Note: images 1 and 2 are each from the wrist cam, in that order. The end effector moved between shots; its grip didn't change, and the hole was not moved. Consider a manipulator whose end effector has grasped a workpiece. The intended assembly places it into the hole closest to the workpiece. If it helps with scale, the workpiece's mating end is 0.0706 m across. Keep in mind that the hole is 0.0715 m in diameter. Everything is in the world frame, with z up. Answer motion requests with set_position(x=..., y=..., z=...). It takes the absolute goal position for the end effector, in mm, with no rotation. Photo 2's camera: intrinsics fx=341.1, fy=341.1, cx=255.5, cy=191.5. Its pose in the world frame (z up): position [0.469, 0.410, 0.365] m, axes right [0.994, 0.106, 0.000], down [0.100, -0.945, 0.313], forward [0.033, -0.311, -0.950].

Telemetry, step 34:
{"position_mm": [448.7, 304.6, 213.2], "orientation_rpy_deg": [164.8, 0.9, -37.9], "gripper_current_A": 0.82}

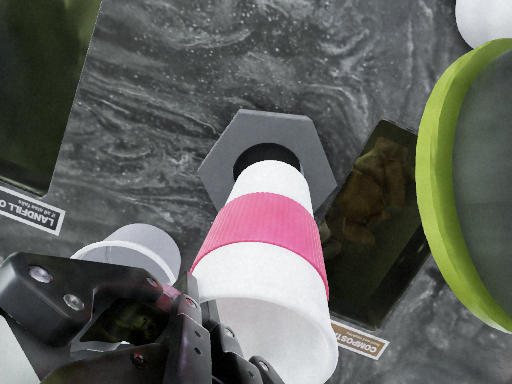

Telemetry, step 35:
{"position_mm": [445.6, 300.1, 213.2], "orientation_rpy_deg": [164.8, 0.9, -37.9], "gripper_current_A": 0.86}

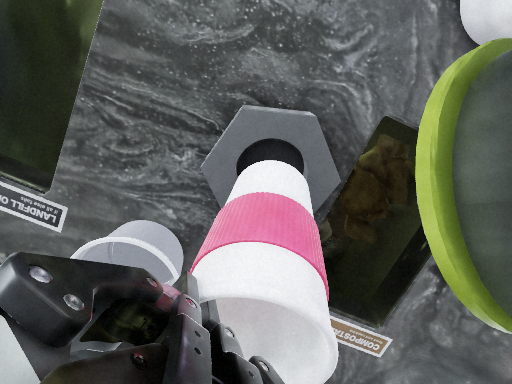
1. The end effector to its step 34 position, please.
set_position(x=448.7, y=304.6, z=213.2)

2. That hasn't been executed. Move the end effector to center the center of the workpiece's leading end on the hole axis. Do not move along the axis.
set_position(x=445.2, y=309.4, z=213.2)
